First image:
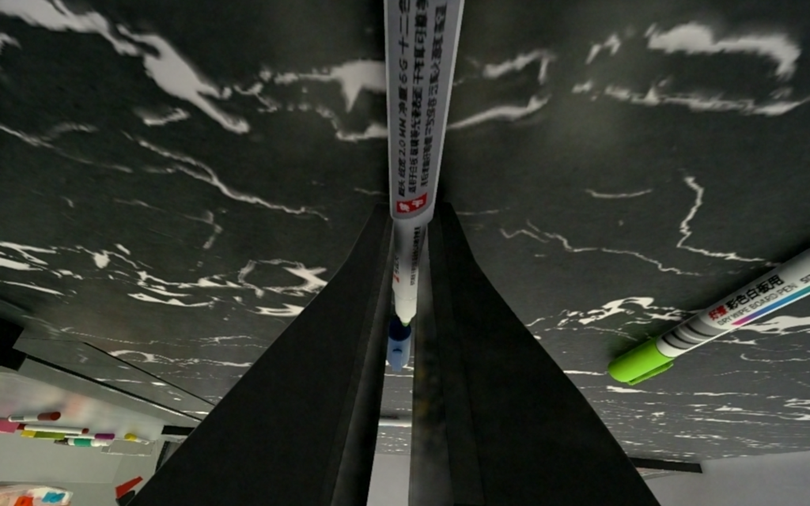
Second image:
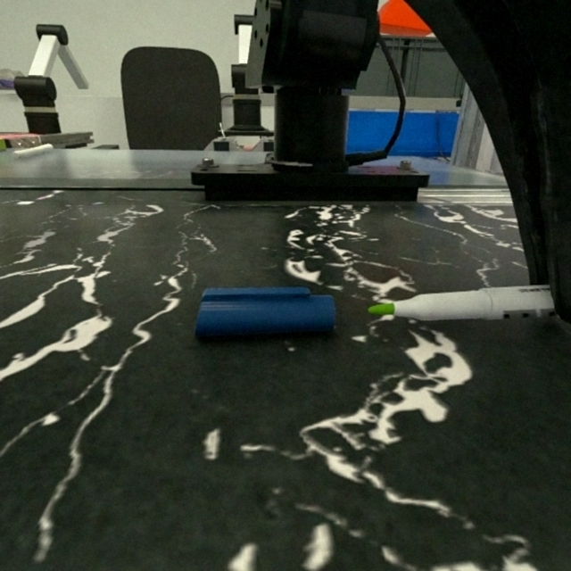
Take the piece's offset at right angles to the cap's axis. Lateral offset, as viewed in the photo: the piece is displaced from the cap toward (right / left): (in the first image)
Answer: Right
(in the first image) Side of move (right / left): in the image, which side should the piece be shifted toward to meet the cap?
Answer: Left
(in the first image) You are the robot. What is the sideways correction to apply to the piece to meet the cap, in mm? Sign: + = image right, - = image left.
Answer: -3 mm
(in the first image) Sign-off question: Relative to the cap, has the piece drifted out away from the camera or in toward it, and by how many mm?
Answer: In toward the camera, 2 mm
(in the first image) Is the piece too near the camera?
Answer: Yes
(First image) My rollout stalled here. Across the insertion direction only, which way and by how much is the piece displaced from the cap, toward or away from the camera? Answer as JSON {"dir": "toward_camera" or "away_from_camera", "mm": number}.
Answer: {"dir": "toward_camera", "mm": 2}
